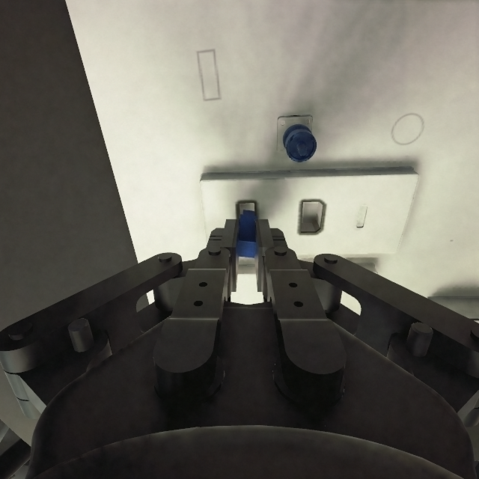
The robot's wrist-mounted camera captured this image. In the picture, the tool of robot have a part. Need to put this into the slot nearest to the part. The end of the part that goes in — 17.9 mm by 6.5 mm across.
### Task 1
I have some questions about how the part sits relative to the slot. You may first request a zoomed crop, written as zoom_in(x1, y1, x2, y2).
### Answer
zoom_in(200, 180, 300, 280)
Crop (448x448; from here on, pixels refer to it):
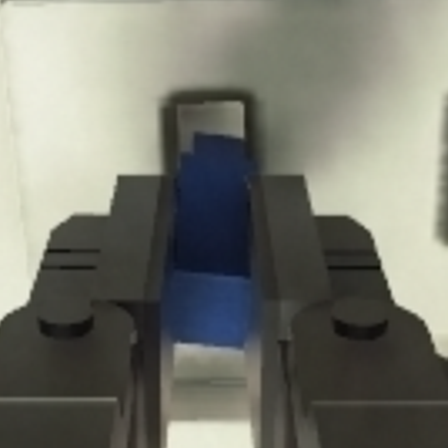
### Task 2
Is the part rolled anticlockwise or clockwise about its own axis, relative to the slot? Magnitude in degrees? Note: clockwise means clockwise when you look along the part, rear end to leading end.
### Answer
6° clockwise
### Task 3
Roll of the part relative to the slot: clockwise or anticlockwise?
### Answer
clockwise
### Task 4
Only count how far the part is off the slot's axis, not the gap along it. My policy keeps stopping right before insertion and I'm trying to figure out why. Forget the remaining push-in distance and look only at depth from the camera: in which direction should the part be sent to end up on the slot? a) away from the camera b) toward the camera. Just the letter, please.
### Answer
b
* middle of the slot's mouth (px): (212, 174)
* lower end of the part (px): (211, 196)
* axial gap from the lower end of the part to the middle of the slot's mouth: 3.2 mm
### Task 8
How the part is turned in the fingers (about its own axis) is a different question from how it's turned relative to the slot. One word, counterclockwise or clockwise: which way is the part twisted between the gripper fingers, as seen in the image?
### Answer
clockwise
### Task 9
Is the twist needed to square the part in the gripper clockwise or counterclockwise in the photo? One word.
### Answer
counterclockwise
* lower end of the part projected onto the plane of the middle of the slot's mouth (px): (211, 184)
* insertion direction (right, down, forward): [0.03, -0.54, 0.84]
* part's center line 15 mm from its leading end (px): (211, 258)
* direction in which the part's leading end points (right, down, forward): [0.03, -0.53, 0.85]
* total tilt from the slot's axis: 1°
